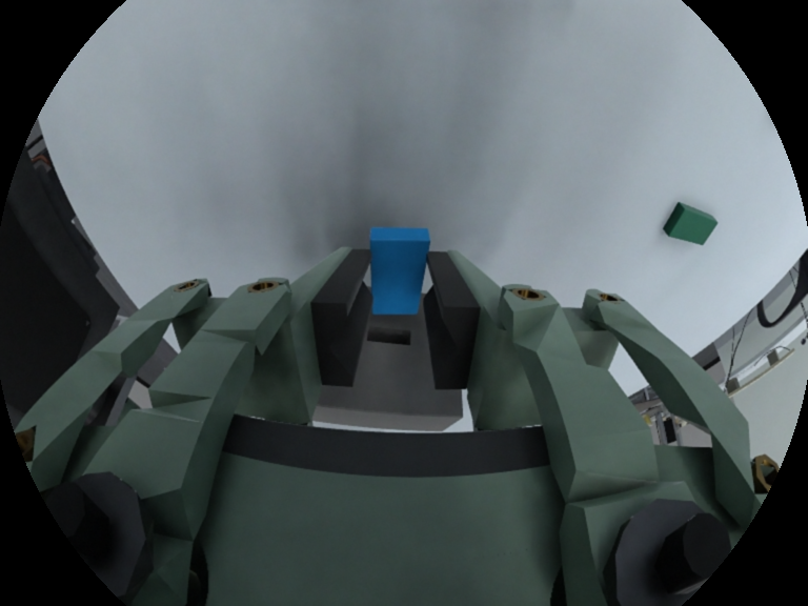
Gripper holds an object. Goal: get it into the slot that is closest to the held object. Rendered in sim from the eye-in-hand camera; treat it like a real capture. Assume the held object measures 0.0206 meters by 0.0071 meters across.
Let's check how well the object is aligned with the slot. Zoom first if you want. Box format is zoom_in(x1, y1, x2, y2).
zoom_in(310, 220, 490, 400)
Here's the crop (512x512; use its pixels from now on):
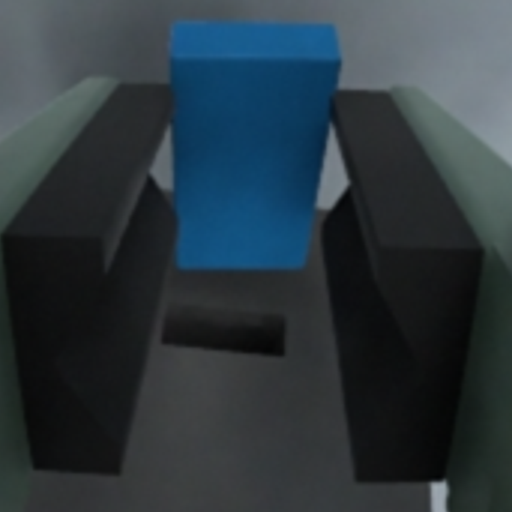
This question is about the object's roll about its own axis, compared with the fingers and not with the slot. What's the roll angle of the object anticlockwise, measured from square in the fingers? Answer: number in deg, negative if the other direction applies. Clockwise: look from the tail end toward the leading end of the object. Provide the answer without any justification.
4
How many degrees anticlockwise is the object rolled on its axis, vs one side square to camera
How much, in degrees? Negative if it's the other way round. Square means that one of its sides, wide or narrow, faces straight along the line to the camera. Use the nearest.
5
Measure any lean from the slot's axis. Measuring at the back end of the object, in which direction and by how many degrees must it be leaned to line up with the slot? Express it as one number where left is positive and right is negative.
-5°
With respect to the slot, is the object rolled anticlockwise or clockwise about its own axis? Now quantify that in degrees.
4 degrees anticlockwise
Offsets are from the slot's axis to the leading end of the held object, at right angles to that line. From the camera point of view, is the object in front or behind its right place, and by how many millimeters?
Behind, 4 mm
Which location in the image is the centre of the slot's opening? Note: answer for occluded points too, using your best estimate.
(224, 329)
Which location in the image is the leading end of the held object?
(240, 251)
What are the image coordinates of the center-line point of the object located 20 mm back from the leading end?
(245, 169)
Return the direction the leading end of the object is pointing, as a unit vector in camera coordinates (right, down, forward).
[-0.07, 0.60, 0.80]
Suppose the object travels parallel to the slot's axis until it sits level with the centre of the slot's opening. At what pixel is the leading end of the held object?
(226, 312)
